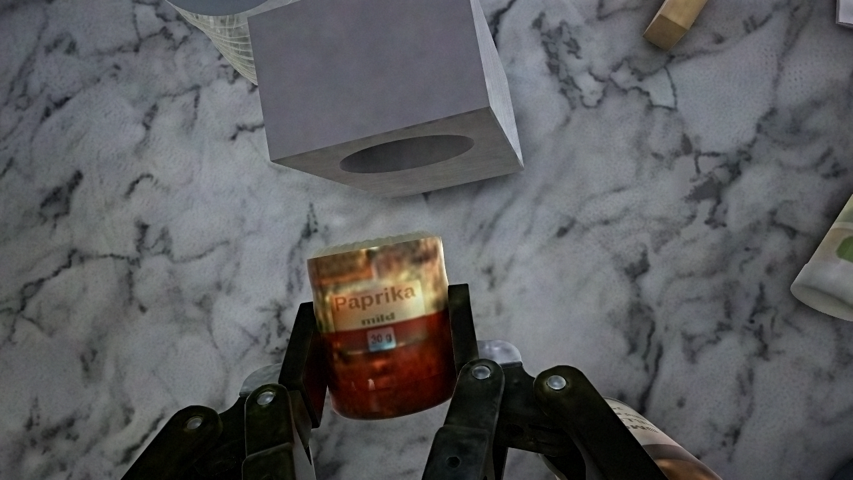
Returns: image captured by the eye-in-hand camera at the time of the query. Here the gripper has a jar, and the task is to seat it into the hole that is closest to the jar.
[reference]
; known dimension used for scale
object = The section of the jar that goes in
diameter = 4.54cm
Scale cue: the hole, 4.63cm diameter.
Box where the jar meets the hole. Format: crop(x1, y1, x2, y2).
crop(140, 0, 580, 440)
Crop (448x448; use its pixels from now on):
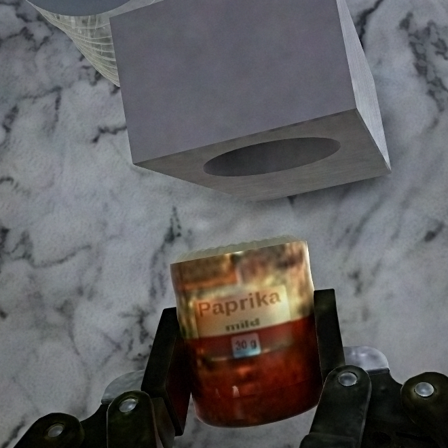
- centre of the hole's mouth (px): (272, 158)
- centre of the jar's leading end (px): (236, 243)
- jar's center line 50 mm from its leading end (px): (263, 393)
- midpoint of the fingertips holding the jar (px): (253, 317)
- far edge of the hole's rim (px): (272, 172)
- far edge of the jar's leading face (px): (239, 244)
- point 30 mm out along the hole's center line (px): (288, 247)
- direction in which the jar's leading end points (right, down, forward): [-0.18, -0.98, 0.01]
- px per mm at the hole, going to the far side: 0.7
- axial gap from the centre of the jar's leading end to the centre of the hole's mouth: 26 mm
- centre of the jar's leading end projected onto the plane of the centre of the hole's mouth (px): (223, 166)
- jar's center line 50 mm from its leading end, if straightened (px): (263, 395)
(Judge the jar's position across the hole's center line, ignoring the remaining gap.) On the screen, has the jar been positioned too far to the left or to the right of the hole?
It has been positioned too far to the left.
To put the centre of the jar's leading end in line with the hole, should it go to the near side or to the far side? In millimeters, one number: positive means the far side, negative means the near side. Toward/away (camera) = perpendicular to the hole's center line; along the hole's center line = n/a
1
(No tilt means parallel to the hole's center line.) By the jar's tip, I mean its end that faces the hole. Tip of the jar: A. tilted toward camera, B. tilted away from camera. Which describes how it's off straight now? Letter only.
A
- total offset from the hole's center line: 16 mm
